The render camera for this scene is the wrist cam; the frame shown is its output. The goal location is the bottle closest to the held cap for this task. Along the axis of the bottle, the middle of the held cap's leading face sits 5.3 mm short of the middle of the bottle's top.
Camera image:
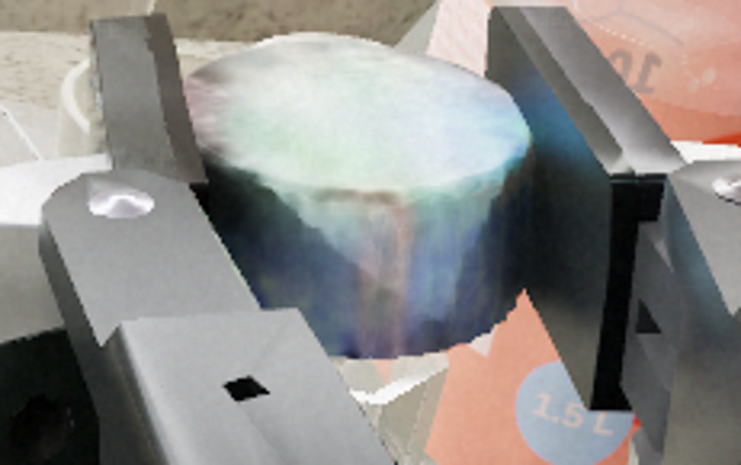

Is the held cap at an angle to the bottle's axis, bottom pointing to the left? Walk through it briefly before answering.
Bottom at (337, 261)
10 mm back along its center line: (343, 167)
If it were straight, that would be at (362, 169)
The difference has a component of 18.4 px to the left
At about 11.1 px/mm, that's 18.4 / 11.1 = 1.7 mm
Its back end leans asin(1.7 / 10) = 10° that way, so its bottom points to the right
So: no
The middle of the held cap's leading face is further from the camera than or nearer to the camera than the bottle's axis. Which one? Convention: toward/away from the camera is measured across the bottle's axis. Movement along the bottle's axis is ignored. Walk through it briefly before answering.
Bottom at (337, 261), bottle at (302, 311)
Gap along the axis ≈ 5.3 mm
Pushed straight on, it lands at (325, 307)
Its miss has a component of 9.8 px further from the camera
Scale that way ≈ 5.4 px/mm
Offset = 9.8 / 5.4 = 1.8 mm
So: further
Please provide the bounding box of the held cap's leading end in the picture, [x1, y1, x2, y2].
[160, 177, 522, 363]
